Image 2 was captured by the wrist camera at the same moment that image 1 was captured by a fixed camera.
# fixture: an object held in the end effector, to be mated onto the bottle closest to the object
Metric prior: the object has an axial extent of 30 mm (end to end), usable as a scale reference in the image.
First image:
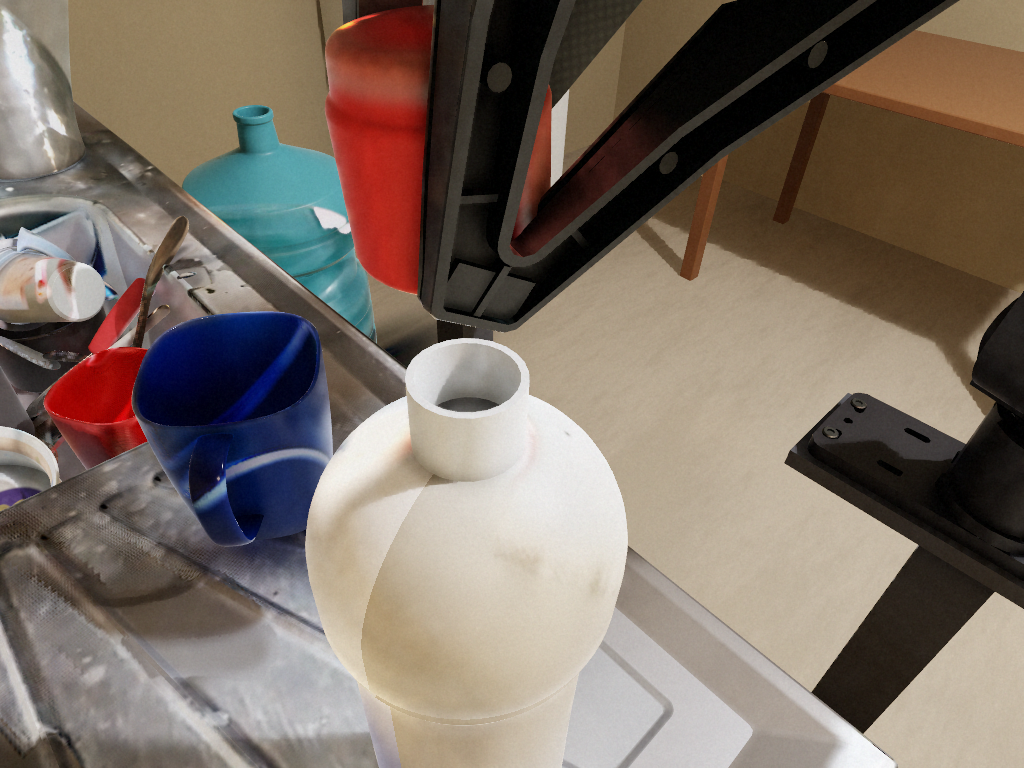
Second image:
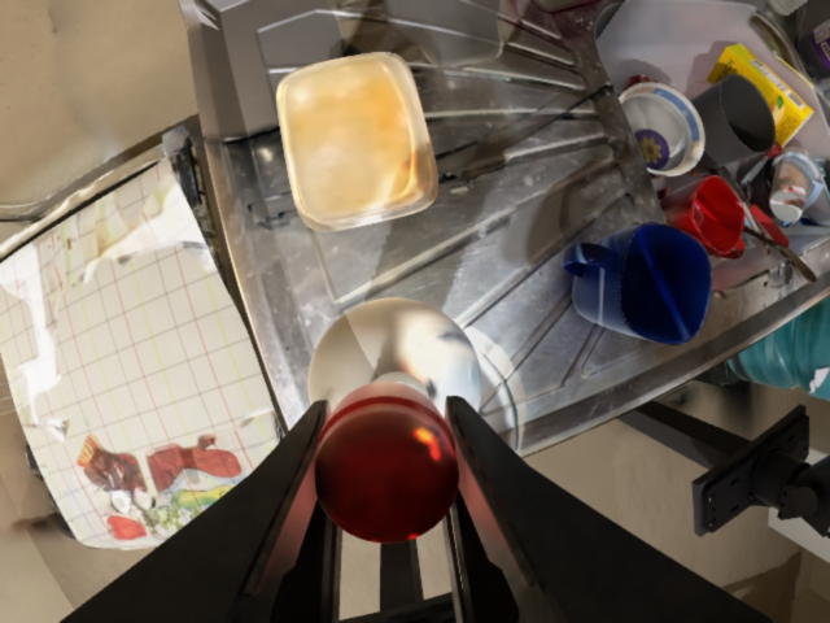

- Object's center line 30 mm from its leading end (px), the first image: (430, 22)
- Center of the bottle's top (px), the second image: (398, 417)
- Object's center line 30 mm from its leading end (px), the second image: (386, 484)
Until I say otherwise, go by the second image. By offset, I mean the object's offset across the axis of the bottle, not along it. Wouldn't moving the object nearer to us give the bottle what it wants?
No
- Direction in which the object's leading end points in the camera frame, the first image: [0.03, 0.74, 0.68]
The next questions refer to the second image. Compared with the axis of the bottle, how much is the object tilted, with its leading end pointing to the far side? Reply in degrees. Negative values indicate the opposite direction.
4
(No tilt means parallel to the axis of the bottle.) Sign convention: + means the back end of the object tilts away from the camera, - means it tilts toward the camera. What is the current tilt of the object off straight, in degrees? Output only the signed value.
-4
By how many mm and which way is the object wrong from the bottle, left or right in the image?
3 mm left
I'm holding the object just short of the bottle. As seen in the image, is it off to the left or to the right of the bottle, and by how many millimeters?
To the left, 3 mm
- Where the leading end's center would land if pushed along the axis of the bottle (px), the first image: (458, 391)
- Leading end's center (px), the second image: (386, 438)
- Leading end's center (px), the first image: (454, 247)
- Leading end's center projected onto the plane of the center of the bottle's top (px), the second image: (386, 407)
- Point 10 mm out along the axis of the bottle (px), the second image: (398, 427)
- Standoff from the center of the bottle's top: 28 mm
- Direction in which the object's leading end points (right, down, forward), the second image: [-0.07, 0.03, 1.00]
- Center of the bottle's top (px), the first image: (467, 375)
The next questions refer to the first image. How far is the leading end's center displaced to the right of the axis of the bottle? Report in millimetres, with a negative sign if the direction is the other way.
-2
